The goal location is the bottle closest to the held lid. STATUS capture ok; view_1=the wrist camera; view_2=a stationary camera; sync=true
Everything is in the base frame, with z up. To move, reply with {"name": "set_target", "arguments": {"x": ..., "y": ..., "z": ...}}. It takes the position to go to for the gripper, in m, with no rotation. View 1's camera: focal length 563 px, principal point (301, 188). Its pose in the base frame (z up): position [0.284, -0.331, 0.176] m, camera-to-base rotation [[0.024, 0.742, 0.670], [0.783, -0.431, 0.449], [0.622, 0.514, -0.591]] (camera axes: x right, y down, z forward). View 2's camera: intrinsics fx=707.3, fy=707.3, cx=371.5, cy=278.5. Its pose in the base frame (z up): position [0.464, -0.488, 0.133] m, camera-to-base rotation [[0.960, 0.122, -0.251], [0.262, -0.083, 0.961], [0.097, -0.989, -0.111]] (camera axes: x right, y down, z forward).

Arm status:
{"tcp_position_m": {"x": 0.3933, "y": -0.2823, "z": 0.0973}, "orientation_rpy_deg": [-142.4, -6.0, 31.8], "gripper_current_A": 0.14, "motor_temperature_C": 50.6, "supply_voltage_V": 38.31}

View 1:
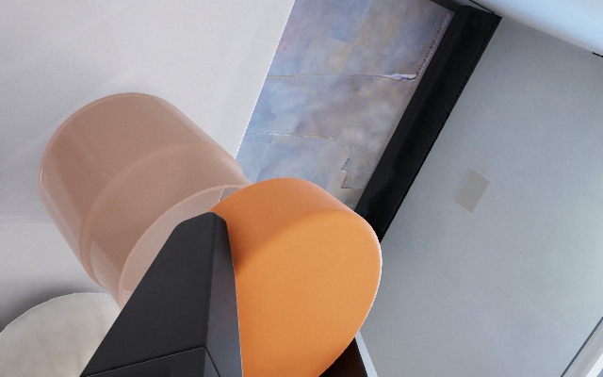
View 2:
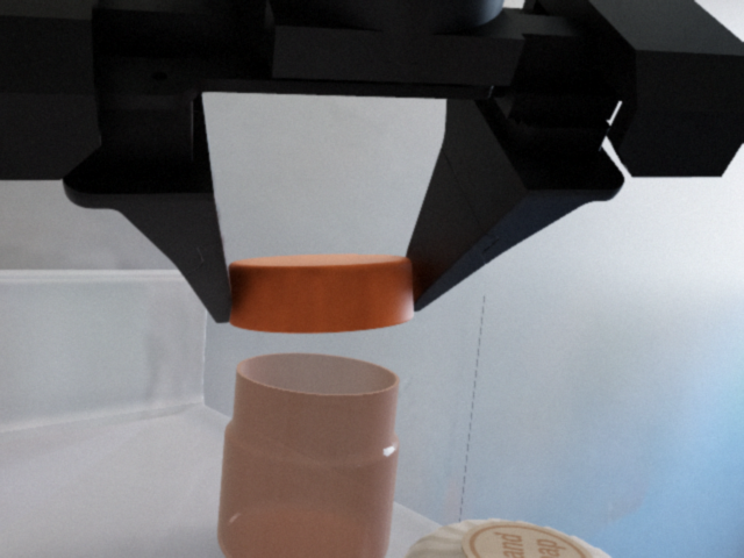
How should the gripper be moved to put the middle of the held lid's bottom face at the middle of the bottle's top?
{"name": "set_target", "arguments": {"x": 0.3960, "y": -0.2891, "z": 0.0822}}
